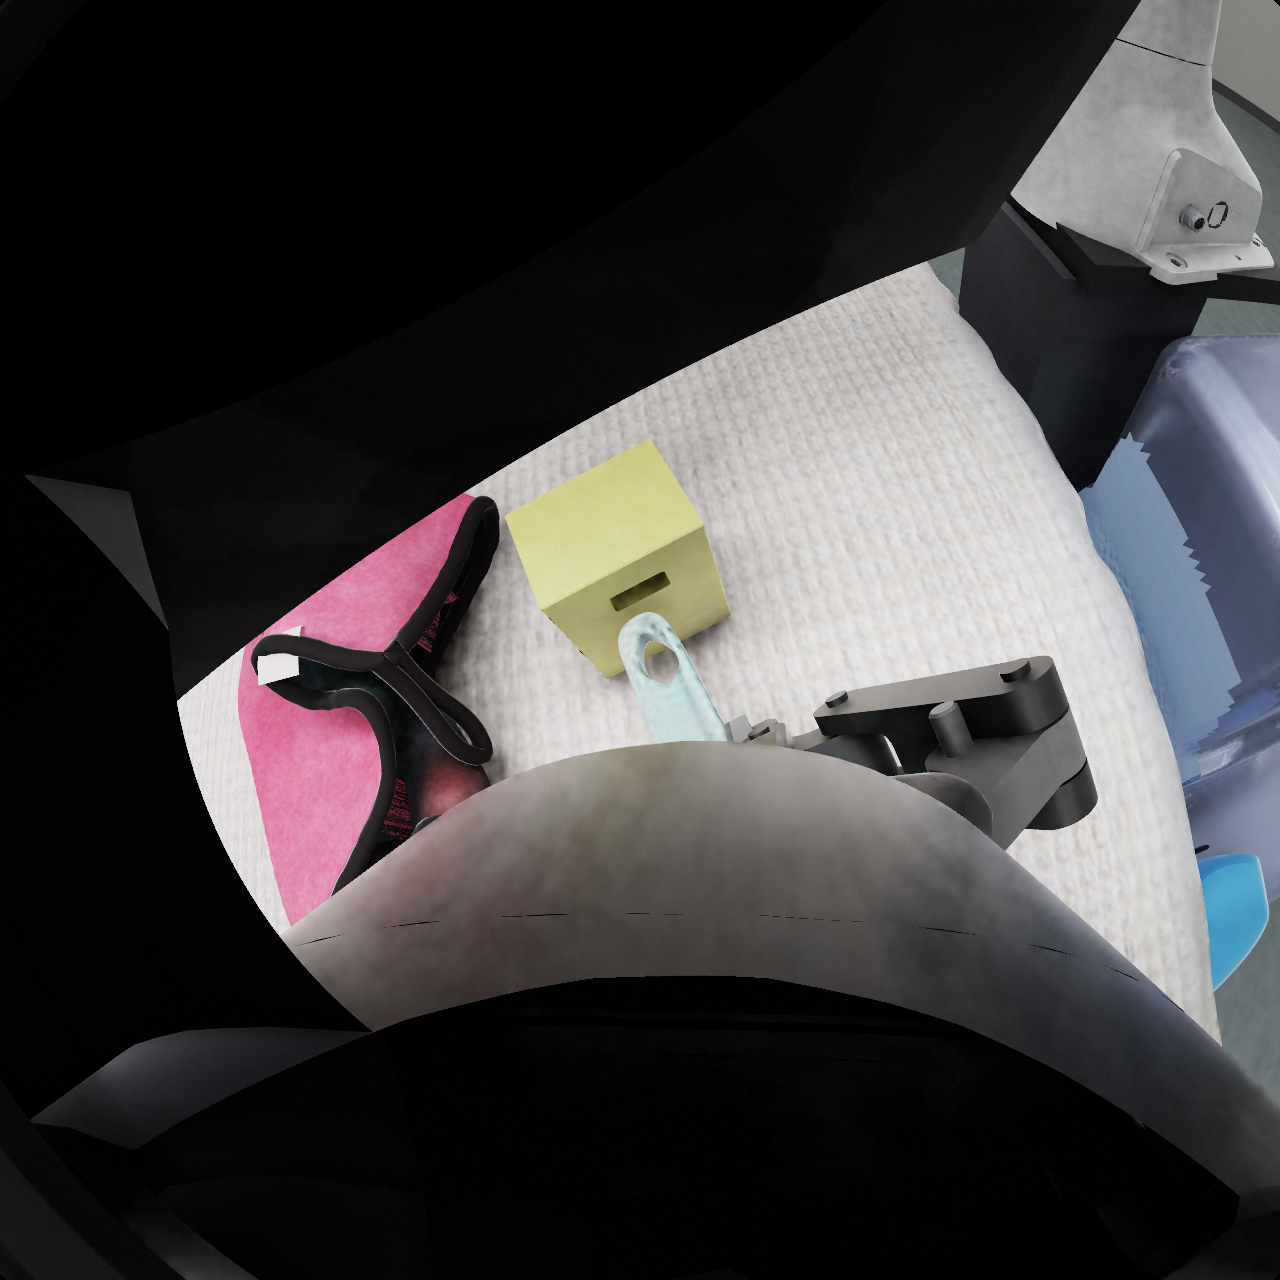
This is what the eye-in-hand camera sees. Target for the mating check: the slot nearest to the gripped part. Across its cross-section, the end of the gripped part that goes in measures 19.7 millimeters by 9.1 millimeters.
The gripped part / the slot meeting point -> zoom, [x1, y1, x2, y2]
[530, 500, 770, 740]
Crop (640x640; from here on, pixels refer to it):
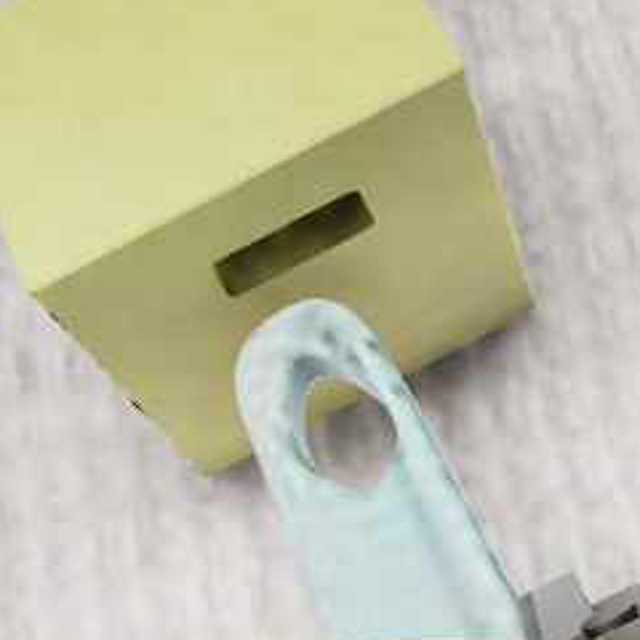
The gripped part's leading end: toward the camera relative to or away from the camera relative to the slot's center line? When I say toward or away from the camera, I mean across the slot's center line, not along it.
Away
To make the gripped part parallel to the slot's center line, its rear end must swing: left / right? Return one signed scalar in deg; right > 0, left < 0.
1
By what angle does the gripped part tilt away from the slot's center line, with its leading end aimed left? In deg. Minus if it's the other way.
-1
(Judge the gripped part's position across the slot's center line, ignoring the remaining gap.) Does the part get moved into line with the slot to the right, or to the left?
right
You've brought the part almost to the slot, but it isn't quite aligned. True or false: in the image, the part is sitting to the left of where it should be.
True
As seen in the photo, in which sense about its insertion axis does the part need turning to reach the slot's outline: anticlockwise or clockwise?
clockwise
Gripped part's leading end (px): (289, 321)
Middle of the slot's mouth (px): (293, 244)
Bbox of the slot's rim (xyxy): [207, 187, 376, 300]
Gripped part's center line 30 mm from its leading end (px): (385, 526)
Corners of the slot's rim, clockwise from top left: (207, 266), (359, 187), (376, 224), (230, 300)
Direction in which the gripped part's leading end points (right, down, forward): [-0.37, -0.81, 0.46]
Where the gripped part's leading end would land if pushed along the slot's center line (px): (270, 282)
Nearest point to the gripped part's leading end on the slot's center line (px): (313, 284)
